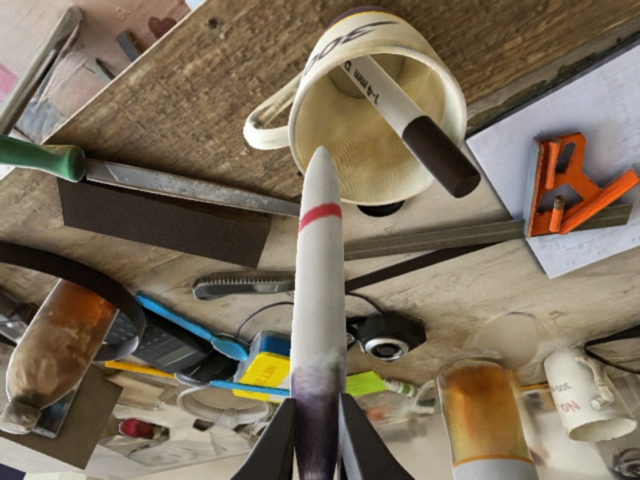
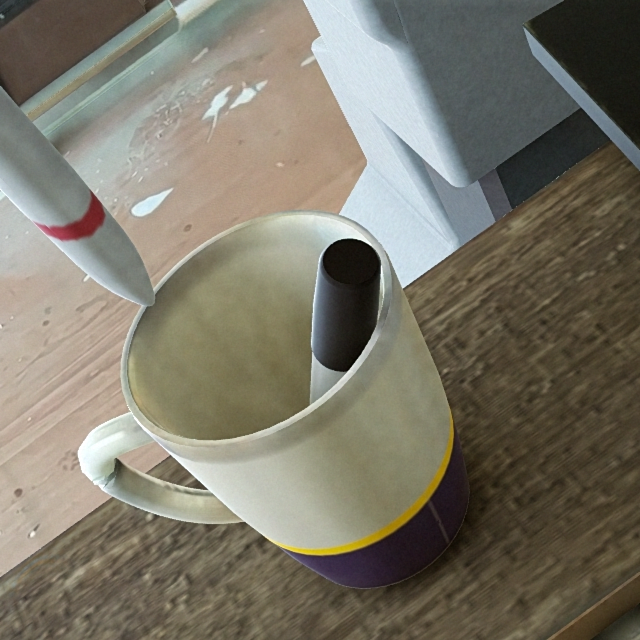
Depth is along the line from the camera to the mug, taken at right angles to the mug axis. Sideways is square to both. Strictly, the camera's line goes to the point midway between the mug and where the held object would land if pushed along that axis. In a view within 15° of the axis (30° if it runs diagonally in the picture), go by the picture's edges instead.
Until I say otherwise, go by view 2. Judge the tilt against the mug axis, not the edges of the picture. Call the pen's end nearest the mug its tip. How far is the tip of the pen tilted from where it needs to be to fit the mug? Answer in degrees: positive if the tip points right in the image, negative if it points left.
+3°
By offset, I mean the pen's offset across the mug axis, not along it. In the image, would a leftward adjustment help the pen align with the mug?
No
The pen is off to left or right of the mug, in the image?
Left
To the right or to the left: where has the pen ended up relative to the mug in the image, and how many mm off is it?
To the left, 19.8 mm
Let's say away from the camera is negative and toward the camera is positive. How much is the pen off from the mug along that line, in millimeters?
-16.7 mm
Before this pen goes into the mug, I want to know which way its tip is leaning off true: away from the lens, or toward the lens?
Away from the lens
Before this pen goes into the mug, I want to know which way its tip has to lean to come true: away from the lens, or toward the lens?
Toward the lens
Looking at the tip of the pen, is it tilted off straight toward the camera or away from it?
Away
